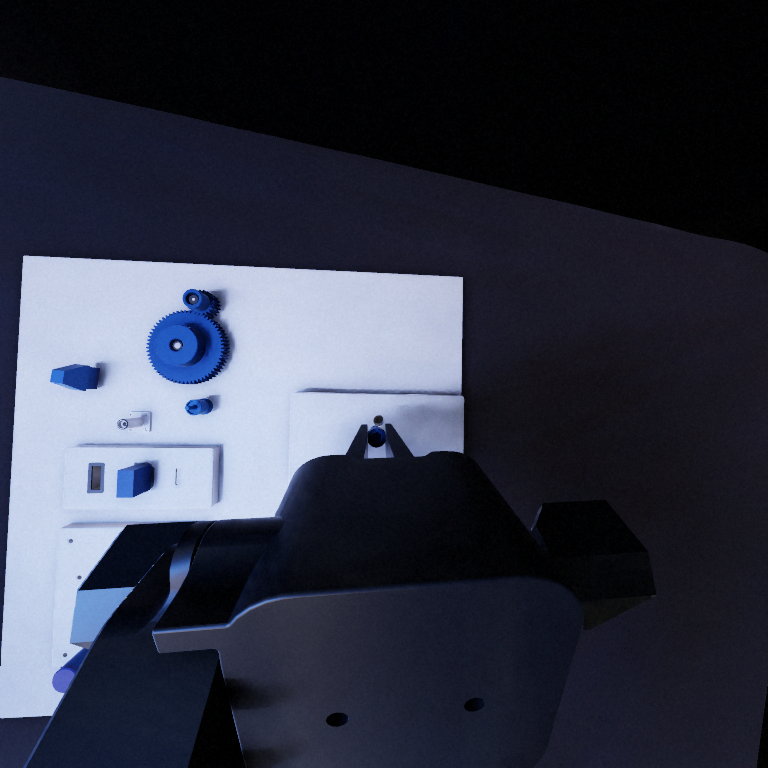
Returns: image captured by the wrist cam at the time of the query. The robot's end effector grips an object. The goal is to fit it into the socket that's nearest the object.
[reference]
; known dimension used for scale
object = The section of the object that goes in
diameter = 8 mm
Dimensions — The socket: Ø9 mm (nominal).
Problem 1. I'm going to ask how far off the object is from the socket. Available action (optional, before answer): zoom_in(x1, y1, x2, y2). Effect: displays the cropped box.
zoom_in(320, 380, 420, 480)
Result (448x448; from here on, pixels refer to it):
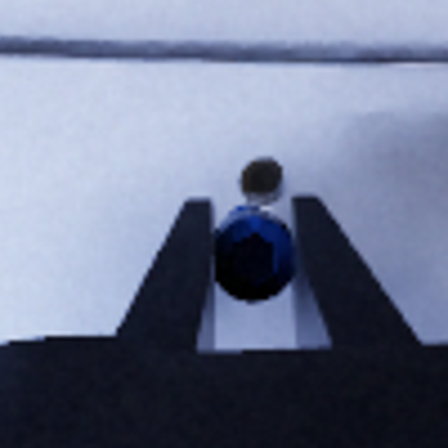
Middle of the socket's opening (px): (263, 181)
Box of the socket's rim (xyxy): [239, 158, 286, 205]
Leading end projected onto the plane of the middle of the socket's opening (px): (243, 205)
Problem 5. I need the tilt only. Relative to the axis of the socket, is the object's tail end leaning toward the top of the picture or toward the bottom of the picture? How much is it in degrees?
0°
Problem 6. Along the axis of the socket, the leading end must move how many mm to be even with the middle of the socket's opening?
Can't tell exactly from nearly end-on: roughly 17 to 40 mm. A side view would settle it.
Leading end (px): (247, 227)
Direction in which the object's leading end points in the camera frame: [-0.07, 0.02, 1.00]
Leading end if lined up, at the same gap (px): (269, 200)
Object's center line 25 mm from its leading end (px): (253, 255)
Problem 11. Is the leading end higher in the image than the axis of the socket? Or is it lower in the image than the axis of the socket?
Lower
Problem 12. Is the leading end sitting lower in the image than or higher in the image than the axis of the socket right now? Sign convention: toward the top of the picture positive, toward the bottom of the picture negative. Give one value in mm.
-4
